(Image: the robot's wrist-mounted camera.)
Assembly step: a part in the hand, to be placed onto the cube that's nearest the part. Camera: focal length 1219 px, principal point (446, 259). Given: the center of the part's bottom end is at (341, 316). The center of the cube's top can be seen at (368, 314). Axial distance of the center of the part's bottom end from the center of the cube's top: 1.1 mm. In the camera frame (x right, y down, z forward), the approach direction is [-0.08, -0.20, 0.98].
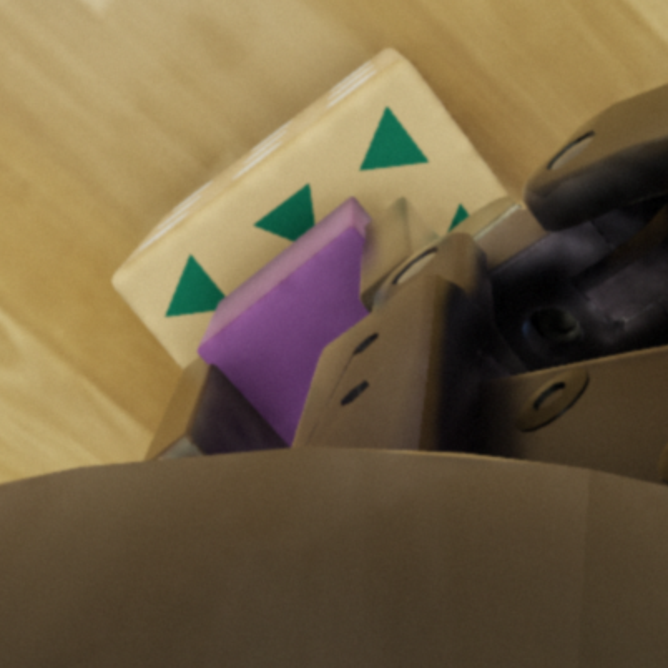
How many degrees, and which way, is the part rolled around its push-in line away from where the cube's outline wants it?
2° counterclockwise.
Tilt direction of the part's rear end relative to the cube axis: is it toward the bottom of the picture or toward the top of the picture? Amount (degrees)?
0 degrees
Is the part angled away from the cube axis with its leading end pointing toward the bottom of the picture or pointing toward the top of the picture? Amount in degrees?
0 degrees
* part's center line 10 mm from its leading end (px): (340, 334)
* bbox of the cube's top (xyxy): [105, 55, 618, 553]
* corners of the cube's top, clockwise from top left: (105, 281), (404, 55), (618, 345), (334, 553)
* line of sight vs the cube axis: 14 degrees
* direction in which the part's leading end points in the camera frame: [-0.07, -0.20, 0.98]
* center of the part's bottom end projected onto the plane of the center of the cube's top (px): (341, 314)
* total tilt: 1 degree
